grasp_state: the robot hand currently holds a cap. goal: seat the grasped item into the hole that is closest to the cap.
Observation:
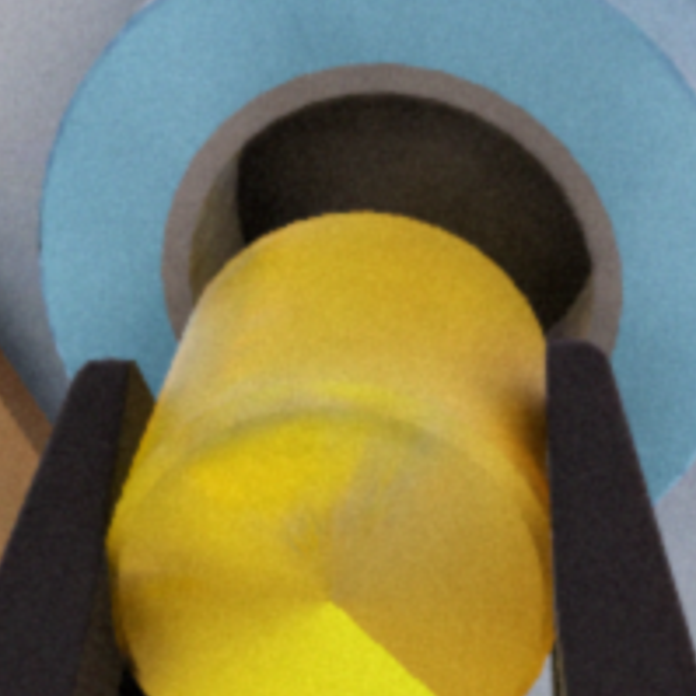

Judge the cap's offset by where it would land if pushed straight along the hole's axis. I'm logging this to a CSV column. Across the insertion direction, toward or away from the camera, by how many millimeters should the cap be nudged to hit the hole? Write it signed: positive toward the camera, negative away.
7
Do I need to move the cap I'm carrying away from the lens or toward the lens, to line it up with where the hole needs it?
I need to move it toward the lens.
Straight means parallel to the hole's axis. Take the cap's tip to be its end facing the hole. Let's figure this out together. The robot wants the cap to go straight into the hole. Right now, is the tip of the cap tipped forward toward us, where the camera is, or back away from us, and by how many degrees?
Back away from us, 4 degrees.
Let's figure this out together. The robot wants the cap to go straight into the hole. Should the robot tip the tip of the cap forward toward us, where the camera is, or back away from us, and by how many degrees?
Forward toward us, 4 degrees.
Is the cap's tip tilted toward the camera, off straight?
No.
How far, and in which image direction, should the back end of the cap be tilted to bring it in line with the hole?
4° to the left
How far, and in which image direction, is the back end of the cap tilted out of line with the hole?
4° to the right
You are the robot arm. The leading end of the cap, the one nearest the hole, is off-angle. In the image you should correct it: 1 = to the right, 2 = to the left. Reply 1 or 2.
1
